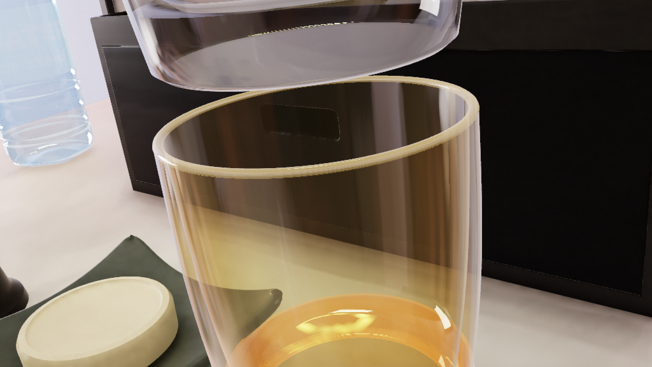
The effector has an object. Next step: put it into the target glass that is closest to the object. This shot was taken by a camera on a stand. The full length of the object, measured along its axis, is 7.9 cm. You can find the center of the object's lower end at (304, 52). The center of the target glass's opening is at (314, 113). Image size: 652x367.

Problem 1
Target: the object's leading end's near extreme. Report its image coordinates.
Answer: (309, 88)
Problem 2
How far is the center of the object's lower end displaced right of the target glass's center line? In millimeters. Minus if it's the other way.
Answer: -0.4
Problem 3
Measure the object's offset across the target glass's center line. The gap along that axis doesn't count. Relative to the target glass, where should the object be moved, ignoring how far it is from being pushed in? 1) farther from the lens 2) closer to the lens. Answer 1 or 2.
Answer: 1
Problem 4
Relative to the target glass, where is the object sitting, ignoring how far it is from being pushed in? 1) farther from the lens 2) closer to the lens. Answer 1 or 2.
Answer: 2
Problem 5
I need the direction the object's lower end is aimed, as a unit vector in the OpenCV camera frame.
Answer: [0.12, 0.91, 0.39]
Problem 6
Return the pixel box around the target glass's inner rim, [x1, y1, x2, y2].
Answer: [161, 77, 467, 167]
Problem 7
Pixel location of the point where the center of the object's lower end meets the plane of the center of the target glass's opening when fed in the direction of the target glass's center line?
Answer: (313, 120)
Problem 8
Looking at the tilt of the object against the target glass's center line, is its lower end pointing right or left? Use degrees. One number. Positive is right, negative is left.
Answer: 0
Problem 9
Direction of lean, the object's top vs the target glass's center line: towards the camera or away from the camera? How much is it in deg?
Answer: 1 deg towards
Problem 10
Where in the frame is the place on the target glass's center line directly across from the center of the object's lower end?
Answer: (306, 47)
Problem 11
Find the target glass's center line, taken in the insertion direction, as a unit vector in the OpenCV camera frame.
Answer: [0.12, 0.92, 0.37]
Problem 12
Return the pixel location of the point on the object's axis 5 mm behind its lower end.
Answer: (301, 27)
